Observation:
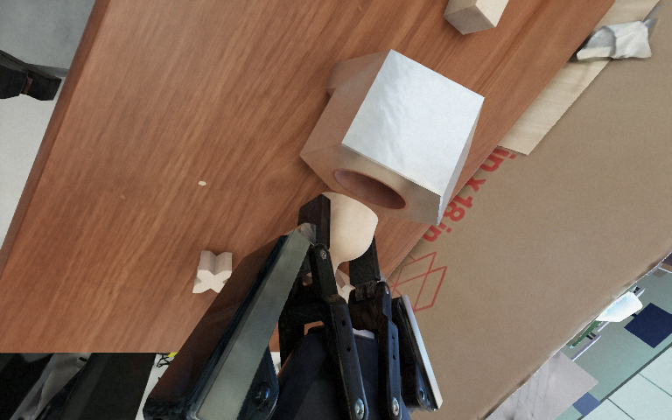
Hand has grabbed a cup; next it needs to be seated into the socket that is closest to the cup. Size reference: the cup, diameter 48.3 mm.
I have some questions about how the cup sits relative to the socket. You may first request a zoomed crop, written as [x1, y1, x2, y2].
[300, 130, 440, 270]
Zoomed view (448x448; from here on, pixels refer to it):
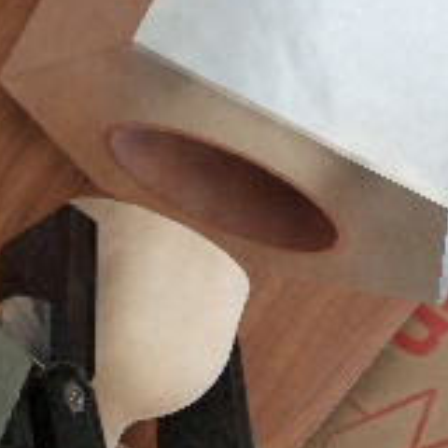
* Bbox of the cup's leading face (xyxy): [62, 195, 250, 300]

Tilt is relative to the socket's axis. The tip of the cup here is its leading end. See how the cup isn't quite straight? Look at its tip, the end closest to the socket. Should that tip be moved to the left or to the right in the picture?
Right

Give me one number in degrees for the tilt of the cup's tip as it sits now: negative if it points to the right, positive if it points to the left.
+1.7°
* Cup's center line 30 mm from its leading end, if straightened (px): [94, 371]

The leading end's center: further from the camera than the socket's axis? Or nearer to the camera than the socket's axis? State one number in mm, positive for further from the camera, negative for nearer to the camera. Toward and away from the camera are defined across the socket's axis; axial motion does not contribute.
18.9

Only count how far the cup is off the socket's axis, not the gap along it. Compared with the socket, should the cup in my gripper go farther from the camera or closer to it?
It should go closer to the camera.
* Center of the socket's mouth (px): [219, 195]
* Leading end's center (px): [153, 252]
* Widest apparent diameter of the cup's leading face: 204 px
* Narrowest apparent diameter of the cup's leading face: 66 px
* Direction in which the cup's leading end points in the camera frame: [0.41, -0.86, 0.30]
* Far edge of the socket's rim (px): [204, 221]
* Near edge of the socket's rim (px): [242, 157]
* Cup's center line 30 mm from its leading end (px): [98, 371]
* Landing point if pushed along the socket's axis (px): [178, 202]

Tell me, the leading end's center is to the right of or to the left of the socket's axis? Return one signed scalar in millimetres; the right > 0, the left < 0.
-7.3

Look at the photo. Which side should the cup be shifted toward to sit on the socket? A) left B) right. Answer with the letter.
B

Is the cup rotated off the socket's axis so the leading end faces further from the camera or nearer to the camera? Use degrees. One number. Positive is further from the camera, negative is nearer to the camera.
8.6

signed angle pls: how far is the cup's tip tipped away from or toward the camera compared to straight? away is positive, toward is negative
+8.6°
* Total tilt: 8.7°
